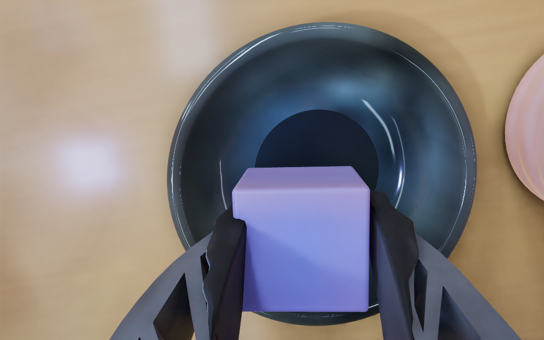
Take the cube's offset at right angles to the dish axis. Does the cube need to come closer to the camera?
Yes.

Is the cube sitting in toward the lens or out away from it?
out

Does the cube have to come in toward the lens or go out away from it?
in

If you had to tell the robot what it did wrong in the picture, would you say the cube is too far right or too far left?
I'd say it's too far left.

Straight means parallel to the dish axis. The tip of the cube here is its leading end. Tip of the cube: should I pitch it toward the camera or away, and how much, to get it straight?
Toward, 3°
